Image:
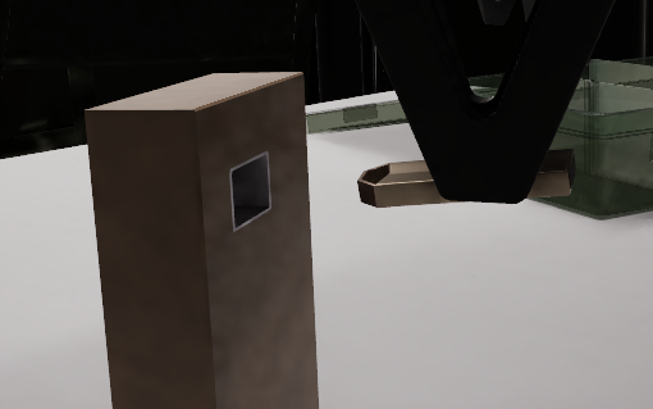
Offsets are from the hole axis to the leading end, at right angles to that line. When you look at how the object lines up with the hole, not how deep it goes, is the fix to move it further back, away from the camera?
No
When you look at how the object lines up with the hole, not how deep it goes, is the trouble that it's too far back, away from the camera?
Yes
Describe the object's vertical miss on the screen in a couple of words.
Too far up
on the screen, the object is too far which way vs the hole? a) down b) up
b
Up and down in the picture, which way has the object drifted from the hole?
Up
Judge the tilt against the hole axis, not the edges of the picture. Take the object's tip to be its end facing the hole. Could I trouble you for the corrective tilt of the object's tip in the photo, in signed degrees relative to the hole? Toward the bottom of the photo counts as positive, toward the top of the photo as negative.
-5°
